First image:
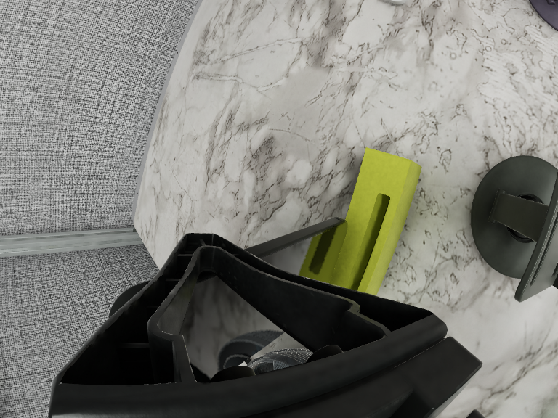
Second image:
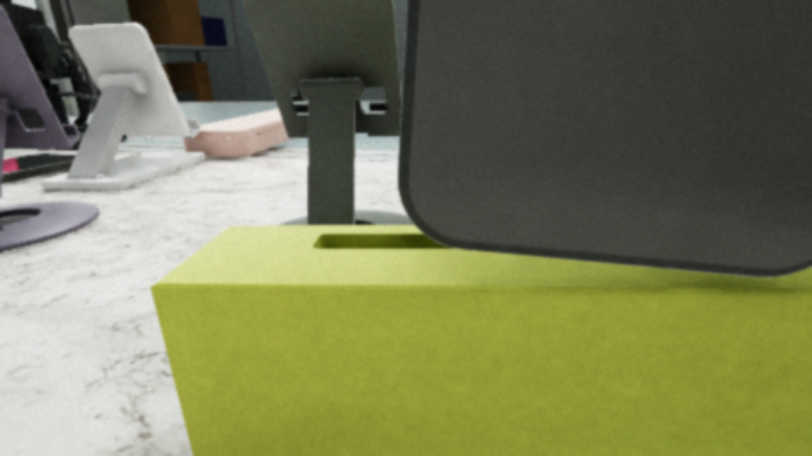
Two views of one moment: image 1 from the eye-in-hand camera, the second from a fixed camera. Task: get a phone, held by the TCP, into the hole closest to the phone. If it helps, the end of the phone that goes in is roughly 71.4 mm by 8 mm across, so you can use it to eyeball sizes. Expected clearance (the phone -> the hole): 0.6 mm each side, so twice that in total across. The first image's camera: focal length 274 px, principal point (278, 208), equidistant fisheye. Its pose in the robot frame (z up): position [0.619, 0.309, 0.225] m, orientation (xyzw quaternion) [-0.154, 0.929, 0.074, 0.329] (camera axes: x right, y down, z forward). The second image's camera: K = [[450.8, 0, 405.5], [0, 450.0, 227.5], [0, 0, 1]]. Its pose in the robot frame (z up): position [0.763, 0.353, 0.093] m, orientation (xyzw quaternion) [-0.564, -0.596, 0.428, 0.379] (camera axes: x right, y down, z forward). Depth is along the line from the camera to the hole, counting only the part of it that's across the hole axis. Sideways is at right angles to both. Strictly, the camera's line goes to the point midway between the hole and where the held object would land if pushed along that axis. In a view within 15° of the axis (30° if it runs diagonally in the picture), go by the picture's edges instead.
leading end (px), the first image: (331, 261)
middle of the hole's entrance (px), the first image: (367, 246)
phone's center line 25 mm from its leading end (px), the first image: (313, 273)
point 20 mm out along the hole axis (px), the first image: (355, 252)
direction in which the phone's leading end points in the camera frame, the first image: [0.61, -0.14, 0.78]
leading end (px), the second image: (599, 258)
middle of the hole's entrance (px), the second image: (478, 240)
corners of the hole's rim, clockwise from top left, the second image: (321, 233), (641, 233), (660, 249), (310, 248)
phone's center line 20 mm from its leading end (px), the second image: (623, 141)
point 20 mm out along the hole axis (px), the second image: (480, 150)
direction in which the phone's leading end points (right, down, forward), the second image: [-0.06, 0.95, 0.30]
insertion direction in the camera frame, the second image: [0.03, 0.94, 0.35]
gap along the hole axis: 4.5 mm
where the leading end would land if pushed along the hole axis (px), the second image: (596, 281)
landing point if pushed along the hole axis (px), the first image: (334, 260)
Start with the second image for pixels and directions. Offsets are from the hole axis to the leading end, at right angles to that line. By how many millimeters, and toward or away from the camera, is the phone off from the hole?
14.7 mm toward the camera.
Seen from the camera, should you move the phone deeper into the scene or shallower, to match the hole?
Deeper
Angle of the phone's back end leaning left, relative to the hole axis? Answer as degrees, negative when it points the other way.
-4
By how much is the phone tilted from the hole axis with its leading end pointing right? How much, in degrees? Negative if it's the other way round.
-4
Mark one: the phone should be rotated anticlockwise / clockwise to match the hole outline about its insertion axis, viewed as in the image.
anticlockwise
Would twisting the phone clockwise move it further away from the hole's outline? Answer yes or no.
Yes
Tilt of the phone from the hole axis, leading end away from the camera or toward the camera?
toward
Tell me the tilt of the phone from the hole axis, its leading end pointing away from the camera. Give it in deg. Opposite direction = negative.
-4
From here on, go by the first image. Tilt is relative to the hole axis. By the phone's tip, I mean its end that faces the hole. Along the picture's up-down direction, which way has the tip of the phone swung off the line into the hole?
Upward
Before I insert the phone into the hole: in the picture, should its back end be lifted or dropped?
Lifted
